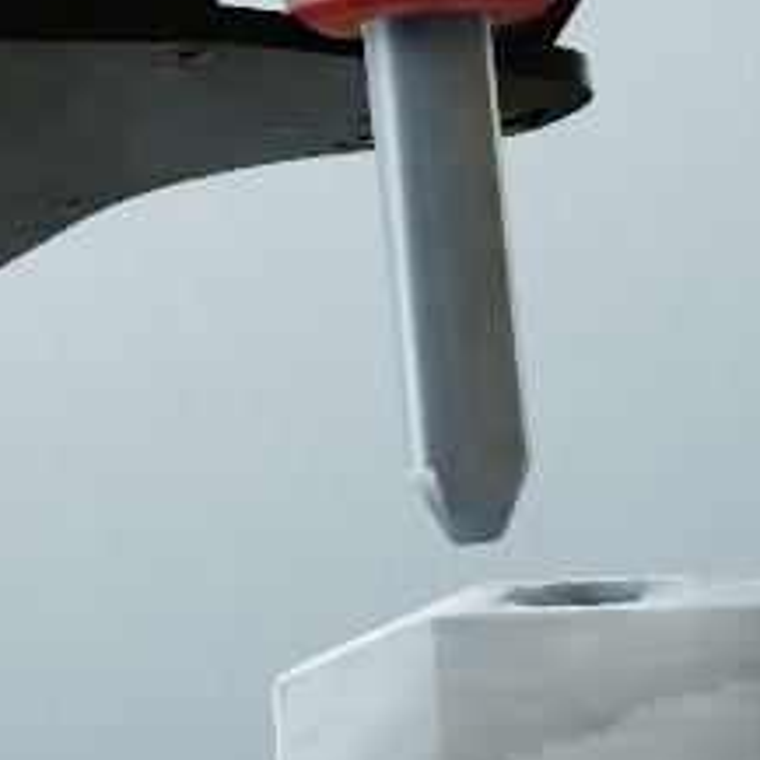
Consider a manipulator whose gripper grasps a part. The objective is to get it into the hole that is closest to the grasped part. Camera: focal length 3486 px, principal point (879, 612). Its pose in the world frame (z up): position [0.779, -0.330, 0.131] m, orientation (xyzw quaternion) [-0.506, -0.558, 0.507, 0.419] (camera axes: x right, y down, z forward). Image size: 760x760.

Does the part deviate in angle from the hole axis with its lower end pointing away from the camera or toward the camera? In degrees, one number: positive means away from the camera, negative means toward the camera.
-6
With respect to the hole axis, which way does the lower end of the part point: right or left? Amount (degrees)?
2° right
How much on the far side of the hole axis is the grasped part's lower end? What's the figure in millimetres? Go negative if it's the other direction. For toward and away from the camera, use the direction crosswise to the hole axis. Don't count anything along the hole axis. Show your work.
Lower end at (477, 544), hole at (595, 593)
Gap along the axis ≈ 2.5 mm
Pushed straight in, it lands at (480, 592)
Its miss has a component of 7.5 px away from the camera
Scale that way ≈ 2.43 px/mm
Offset = 7.5 / 2.43 = 3.1 mm
So: 3.1
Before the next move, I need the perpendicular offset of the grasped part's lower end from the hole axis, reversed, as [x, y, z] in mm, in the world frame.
[1.6, 6.3, 0.0]
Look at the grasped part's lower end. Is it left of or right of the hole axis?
Left
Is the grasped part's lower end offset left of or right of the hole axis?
Left
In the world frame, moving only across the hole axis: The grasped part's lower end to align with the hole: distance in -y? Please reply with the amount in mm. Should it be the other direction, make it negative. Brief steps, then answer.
Move right ≈ 5.7 mm, along [-0.24, 0.97, 0.00]
Move away from the camera ≈ -3.1 mm, along [-0.97, -0.24, 0.00]
y: 5.7 × 0.97 + -3.1 × -0.24 = 6.3 mm
So: -6.3
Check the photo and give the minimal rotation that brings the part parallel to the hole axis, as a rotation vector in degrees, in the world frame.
[-4, 5, 0]
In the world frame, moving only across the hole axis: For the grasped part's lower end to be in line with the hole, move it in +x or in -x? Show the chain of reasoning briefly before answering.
Move right ≈ 5.7 mm, along [-0.24, 0.97, 0.00]
Move away from the camera ≈ -3.1 mm, along [-0.97, -0.24, 0.00]
x: 5.7 × -0.24 + -3.1 × -0.97 = 1.6 mm
So: +x
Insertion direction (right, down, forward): [0.05, 0.99, 0.13]
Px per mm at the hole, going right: 20.0
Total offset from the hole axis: 6.5 mm
